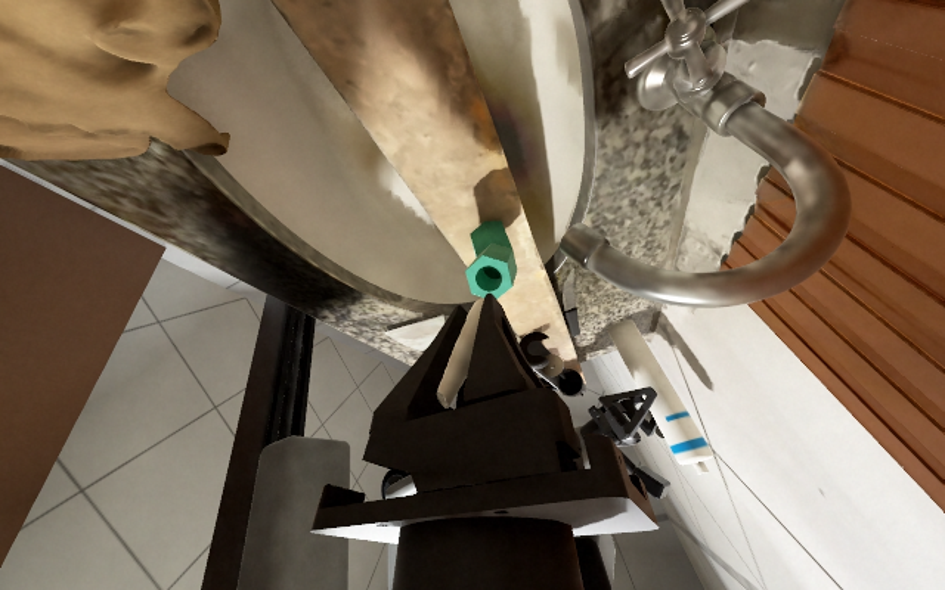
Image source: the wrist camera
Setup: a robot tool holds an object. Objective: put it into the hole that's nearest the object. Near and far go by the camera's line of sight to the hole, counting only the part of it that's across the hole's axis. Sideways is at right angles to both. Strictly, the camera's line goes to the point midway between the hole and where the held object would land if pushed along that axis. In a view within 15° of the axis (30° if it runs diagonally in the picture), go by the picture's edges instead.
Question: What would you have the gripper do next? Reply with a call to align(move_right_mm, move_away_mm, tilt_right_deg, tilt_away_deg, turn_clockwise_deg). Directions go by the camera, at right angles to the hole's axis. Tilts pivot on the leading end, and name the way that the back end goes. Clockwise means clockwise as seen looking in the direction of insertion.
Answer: align(-7.6, -6.2, 1, 0, 0)
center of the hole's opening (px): (488,278)
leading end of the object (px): (486,311)
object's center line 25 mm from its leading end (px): (476,330)
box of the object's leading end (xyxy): [472, 298, 500, 324]
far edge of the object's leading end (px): (480,322)
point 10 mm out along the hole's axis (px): (486,283)
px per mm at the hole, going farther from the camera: 1.4
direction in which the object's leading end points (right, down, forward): [0.23, -0.34, 0.91]

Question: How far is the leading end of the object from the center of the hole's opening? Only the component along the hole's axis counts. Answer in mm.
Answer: Can't tell exactly from this far: roughly 28 to 51 mm. A closer look would help.
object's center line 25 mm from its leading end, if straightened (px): (477,330)
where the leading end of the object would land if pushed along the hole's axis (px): (494,291)
